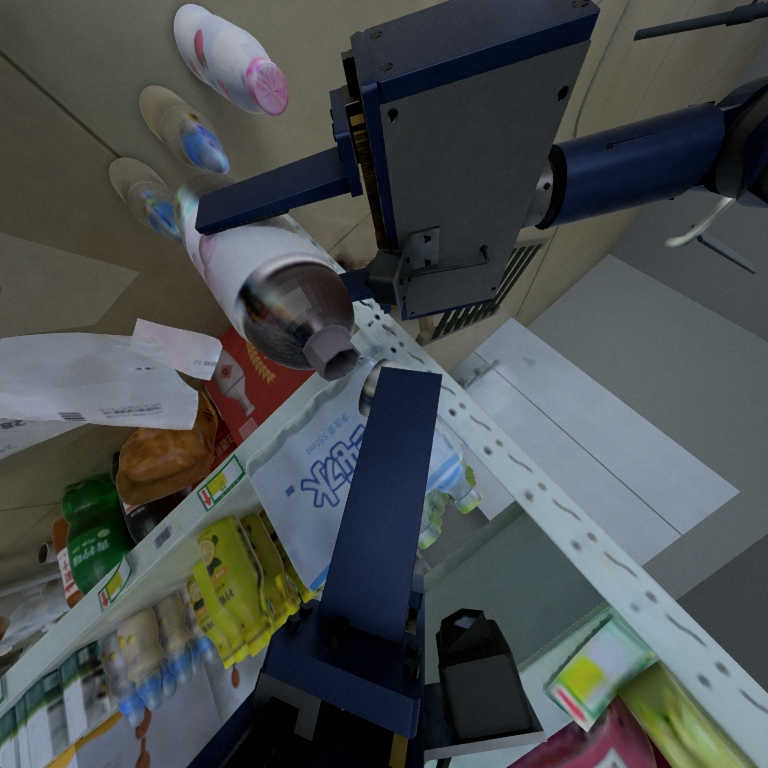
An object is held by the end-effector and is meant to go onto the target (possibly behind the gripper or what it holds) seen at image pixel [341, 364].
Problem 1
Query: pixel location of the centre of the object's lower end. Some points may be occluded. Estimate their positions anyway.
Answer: [375, 387]
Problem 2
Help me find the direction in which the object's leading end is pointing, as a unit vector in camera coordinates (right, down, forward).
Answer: [-0.87, -0.37, 0.33]
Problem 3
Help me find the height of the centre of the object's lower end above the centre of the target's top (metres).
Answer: 0.0241 m
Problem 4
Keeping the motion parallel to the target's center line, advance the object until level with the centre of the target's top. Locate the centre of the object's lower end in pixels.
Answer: [349, 356]
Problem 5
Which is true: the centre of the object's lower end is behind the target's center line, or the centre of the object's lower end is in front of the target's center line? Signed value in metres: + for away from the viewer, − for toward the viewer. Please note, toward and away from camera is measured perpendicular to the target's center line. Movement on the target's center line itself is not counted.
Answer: -0.0012
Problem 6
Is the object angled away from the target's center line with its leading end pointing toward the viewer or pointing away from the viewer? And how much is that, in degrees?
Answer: Away, 1 deg
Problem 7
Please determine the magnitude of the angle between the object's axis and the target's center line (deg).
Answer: 24 deg
